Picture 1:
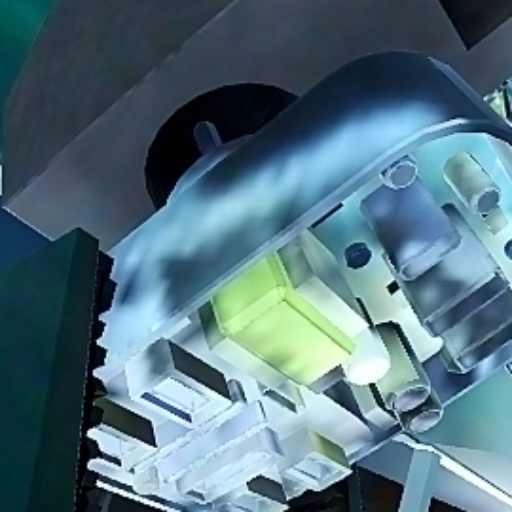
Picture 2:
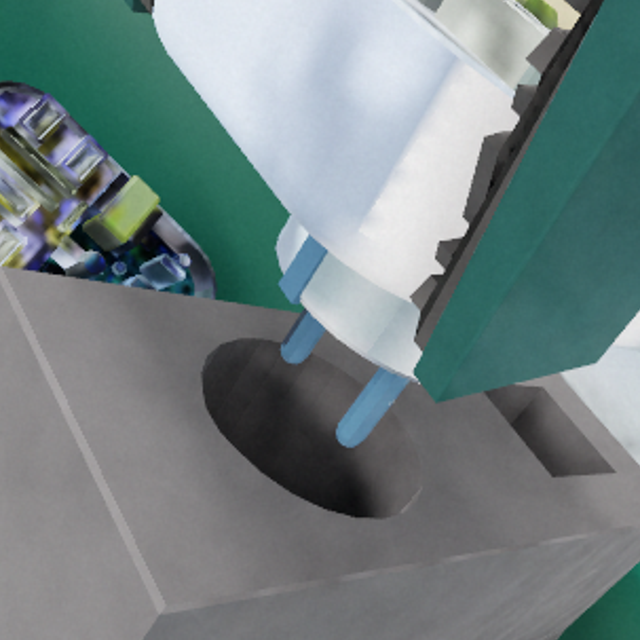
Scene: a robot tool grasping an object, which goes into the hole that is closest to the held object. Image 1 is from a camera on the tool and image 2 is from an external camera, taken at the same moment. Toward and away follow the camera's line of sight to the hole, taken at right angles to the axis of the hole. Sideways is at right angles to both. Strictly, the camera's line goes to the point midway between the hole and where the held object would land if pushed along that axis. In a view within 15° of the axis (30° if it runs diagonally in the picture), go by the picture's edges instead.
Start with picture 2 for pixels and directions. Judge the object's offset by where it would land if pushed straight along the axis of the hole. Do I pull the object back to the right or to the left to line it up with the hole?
right

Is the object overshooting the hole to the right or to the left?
left

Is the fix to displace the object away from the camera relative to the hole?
No

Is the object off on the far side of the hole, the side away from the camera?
Yes

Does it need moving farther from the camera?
No.
